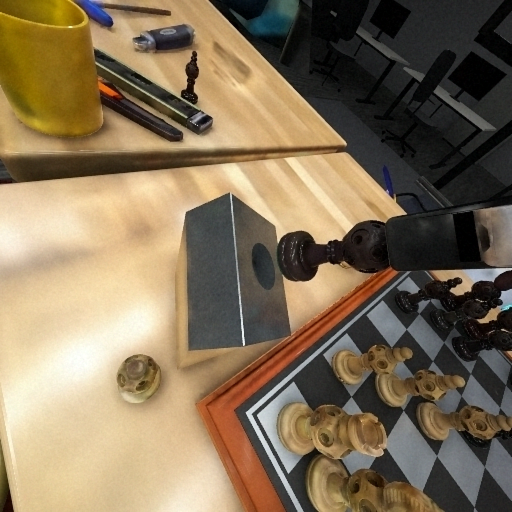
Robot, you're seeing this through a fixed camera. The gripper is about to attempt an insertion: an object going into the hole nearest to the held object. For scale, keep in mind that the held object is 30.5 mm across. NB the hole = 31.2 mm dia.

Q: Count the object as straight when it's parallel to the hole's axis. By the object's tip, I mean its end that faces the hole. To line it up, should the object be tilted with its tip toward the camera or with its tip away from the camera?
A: Tilt it 17° with its tip toward the camera.

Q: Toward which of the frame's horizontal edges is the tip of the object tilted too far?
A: Toward the top edge

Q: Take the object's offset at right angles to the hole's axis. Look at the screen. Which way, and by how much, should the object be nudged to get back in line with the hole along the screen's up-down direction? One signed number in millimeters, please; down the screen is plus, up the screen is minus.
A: +1.2 mm

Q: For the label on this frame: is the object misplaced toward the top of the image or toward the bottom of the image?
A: Top
